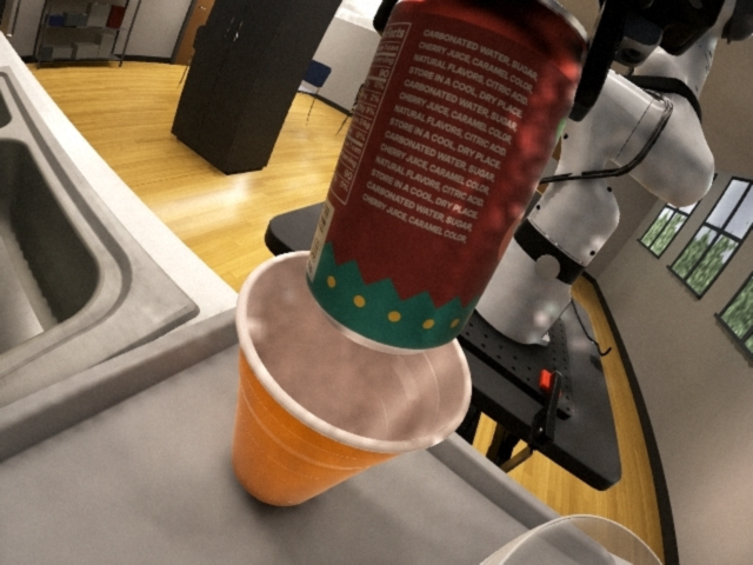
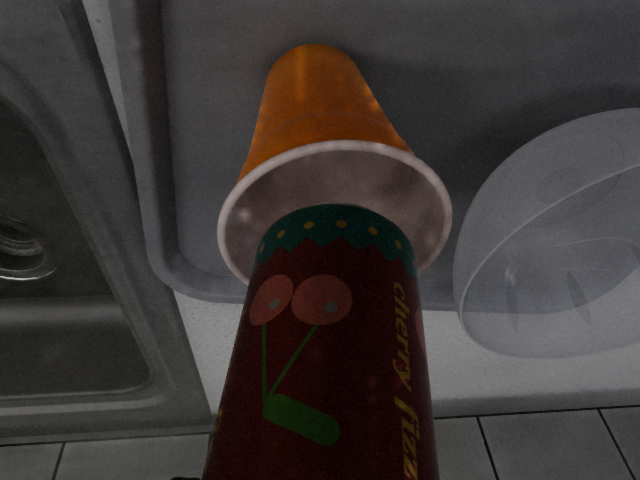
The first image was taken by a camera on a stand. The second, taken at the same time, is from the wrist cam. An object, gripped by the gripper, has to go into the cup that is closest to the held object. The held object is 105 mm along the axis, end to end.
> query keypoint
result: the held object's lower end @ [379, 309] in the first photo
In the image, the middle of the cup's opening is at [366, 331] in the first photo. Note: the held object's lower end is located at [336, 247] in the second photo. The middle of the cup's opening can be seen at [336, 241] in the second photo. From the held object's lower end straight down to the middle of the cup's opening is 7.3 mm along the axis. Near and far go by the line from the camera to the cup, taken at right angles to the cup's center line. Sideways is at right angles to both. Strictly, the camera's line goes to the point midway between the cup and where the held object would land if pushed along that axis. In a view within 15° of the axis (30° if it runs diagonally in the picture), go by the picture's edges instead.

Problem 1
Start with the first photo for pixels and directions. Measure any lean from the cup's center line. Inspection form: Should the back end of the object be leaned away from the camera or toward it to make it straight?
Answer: The back end should be leaned 2° toward the camera.
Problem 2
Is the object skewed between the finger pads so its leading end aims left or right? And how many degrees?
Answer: 0°
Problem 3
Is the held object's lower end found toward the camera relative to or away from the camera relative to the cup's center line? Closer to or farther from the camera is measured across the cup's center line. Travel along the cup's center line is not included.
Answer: Away
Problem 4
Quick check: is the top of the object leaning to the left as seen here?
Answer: Yes.
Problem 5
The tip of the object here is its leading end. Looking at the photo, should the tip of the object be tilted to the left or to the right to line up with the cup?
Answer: To the left.
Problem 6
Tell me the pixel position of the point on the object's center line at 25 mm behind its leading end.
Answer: [405, 248]
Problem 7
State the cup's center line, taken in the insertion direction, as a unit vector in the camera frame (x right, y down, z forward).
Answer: [-0.45, 0.74, 0.50]
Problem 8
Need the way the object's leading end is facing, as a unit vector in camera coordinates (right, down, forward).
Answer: [-0.33, 0.83, 0.46]
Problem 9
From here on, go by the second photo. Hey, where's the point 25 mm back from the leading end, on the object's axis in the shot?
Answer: [333, 302]
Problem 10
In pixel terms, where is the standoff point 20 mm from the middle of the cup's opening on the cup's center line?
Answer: [342, 281]
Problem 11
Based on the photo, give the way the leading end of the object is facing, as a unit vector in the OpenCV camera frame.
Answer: [0.08, -0.71, 0.70]
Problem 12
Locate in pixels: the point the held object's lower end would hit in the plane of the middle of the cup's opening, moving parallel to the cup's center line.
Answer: [334, 233]
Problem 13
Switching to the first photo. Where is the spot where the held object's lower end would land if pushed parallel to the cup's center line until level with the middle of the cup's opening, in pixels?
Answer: [370, 323]
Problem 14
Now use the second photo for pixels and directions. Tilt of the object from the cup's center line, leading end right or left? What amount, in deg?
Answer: 9° right
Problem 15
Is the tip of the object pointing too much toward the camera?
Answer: No
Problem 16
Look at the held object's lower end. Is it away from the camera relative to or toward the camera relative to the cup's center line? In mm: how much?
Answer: 4.5 mm toward
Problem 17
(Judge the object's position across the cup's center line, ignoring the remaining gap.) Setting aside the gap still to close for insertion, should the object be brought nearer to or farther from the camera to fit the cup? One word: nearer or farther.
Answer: farther
